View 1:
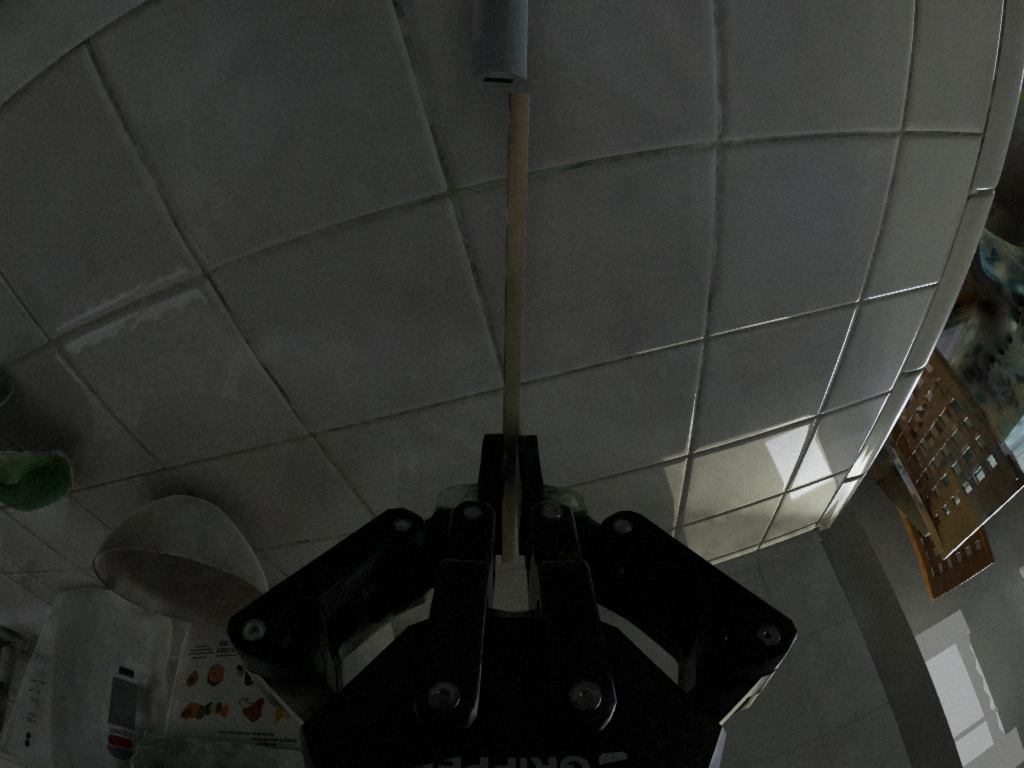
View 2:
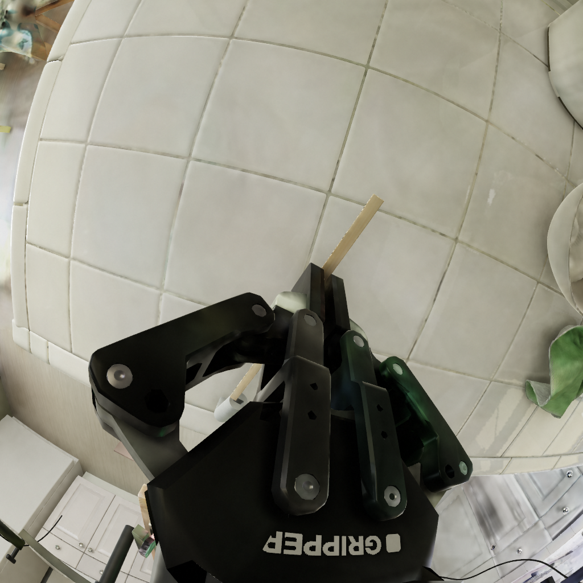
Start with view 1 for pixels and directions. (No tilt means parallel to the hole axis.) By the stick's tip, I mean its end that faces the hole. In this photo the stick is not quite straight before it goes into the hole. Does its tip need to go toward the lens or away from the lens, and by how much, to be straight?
Away from the lens, 12°

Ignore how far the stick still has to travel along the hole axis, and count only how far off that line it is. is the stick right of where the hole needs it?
yes

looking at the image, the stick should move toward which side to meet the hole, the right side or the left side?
the left side
